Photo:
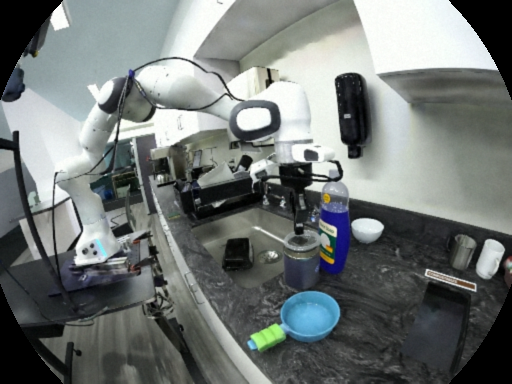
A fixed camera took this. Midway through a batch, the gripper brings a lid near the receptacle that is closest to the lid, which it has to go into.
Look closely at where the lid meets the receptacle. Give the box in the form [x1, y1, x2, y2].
[260, 190, 360, 290]
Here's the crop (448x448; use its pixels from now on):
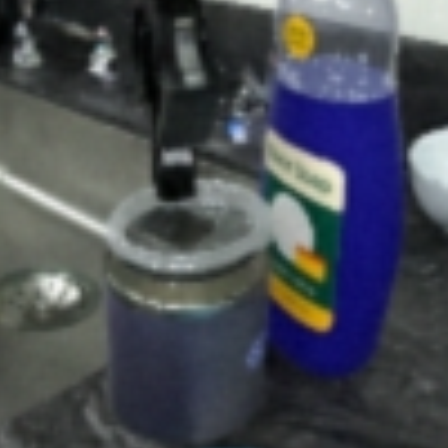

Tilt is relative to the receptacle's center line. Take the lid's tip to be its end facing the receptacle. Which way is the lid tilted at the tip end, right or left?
Right

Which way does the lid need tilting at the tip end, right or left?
Left

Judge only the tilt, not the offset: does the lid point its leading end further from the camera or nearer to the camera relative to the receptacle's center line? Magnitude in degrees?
Nearer, 0.7 degrees

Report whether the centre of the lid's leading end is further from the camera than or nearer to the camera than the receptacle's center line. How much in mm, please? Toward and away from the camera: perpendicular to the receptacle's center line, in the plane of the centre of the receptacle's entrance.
Can't tell exactly from this view: somewhere between 2.0 mm further and 21.0 mm further. I'd look again from closer, or from another side.

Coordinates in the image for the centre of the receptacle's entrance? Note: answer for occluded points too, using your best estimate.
(187, 258)

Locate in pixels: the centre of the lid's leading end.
(190, 246)

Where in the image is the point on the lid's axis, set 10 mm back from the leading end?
(189, 230)

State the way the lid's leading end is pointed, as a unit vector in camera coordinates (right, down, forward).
[0.16, 0.96, 0.23]

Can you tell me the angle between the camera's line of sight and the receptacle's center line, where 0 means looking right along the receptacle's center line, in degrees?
57.2 degrees

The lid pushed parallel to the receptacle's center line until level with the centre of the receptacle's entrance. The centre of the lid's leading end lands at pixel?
(190, 251)
